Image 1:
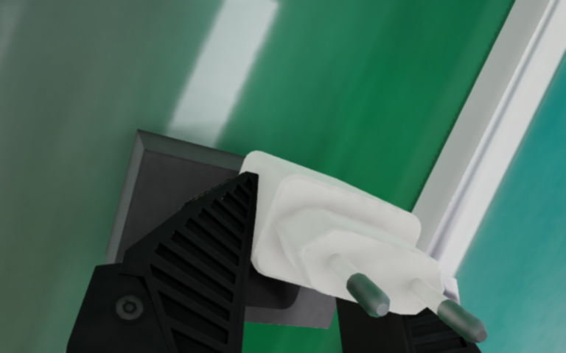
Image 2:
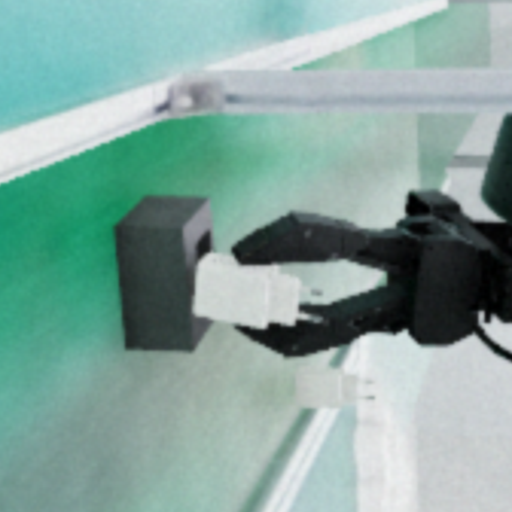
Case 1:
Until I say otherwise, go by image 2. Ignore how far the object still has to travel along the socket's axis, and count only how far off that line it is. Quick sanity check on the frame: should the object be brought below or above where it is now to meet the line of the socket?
Above

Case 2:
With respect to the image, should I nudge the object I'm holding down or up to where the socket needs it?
up

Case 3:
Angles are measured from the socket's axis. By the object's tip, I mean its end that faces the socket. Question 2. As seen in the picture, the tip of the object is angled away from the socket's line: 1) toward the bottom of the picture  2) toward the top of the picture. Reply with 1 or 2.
2

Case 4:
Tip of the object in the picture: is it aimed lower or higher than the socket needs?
higher

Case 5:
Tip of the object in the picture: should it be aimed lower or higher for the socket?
lower

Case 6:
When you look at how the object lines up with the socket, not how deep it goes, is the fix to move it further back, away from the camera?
Yes

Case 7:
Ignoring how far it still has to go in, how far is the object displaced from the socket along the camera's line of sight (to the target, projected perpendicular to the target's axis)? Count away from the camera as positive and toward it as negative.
-28.9 mm

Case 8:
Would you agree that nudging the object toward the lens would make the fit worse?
Yes
